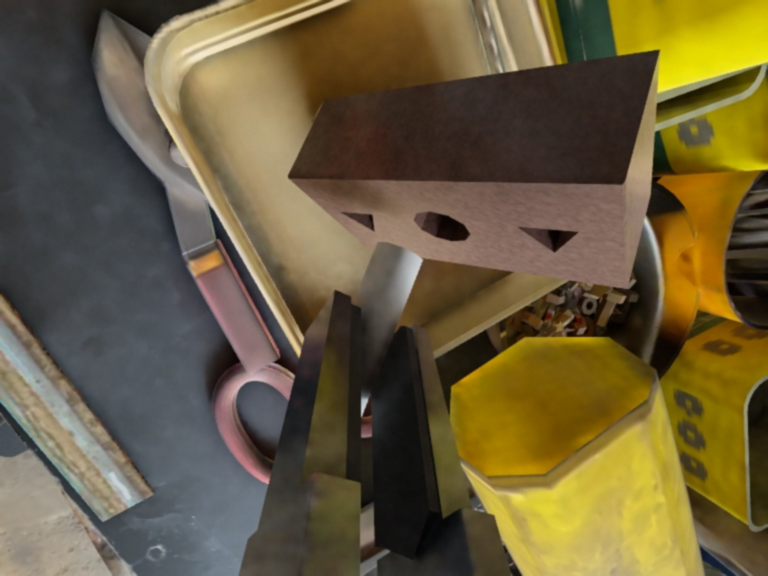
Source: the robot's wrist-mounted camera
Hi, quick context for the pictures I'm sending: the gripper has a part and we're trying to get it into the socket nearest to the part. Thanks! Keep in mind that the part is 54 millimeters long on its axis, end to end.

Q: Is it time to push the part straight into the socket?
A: No. Swing the part's rear end 5 deg towards the camera, pivoting on its leading end. Shift the part 7.5 mm right and 1.2 mm away from the camera. Then slide it straight in.
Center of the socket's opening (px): (441,227)
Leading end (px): (399,252)
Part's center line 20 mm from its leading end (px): (369,328)
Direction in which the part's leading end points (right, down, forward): [0.37, -0.92, 0.13]
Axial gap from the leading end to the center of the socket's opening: 10.6 mm
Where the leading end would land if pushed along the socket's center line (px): (414,215)
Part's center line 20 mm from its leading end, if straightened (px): (369,328)
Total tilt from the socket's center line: 5 deg
